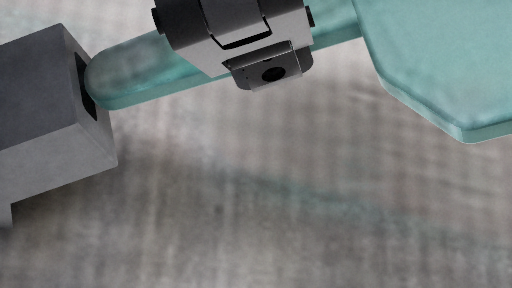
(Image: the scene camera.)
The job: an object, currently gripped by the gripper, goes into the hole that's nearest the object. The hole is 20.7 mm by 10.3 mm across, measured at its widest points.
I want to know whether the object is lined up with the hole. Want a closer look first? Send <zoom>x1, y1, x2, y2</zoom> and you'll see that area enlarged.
<zoom>30, 20, 180, 170</zoom>
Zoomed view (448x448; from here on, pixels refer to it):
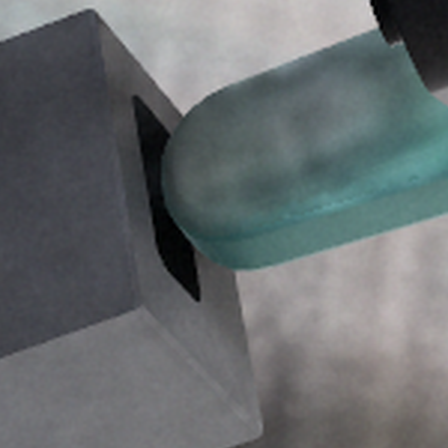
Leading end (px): [174, 204]
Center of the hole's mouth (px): [166, 197]
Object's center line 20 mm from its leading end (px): [364, 138]
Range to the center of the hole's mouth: 29.2 cm
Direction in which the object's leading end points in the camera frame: [-0.94, 0.31, 0.14]
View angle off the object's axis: 74°
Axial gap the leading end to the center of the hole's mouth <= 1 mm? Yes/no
Yes
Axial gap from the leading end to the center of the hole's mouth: 0.1 mm
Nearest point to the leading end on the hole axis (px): [167, 197]
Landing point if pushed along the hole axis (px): [174, 205]
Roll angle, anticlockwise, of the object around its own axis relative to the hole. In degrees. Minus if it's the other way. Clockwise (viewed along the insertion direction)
-1
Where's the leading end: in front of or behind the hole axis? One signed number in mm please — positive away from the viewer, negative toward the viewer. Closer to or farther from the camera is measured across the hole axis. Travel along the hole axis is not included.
1.4
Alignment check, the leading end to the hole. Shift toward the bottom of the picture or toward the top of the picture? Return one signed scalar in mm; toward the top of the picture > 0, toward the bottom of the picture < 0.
0.9
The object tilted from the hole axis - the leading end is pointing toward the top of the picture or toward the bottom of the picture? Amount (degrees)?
Up, 1°
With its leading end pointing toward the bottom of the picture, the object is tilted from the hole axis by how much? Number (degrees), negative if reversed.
-1
